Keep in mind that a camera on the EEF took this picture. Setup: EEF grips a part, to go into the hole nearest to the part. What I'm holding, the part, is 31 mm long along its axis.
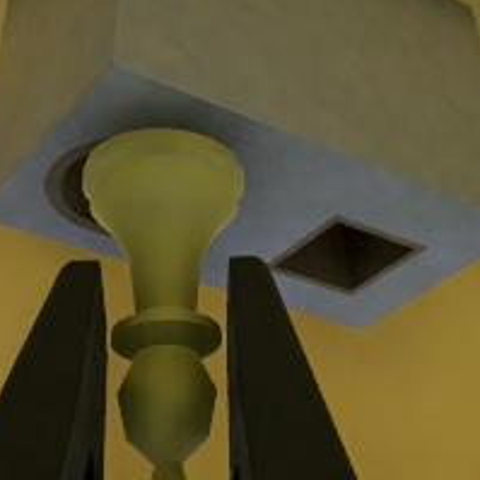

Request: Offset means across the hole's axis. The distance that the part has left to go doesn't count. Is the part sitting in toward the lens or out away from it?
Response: in
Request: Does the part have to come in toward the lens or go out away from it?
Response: out
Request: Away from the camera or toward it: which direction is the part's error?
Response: Toward the camera.
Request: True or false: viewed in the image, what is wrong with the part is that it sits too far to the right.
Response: True
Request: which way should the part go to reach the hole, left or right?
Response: left
